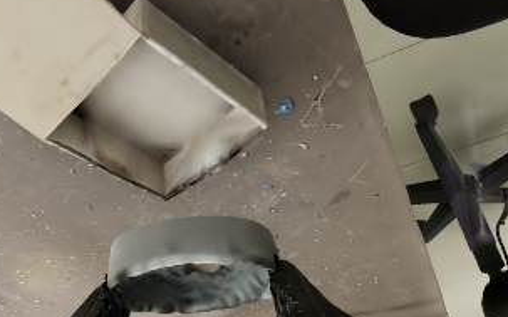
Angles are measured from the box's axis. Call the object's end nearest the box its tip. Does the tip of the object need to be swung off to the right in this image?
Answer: Yes.

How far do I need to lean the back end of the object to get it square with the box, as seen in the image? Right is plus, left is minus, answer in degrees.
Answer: -2°

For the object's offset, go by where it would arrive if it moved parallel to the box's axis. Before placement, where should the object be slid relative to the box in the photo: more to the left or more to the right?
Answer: It should be slid more to the left.

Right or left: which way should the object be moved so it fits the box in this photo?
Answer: left

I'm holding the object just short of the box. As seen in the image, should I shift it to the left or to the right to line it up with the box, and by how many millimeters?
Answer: To the left, 10.7 mm

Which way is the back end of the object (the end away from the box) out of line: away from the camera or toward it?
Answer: Away from the camera

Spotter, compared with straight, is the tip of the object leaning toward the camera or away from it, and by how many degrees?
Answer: Toward the camera, 12°

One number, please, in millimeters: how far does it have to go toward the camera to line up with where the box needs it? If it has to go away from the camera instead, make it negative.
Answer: +7.9 mm
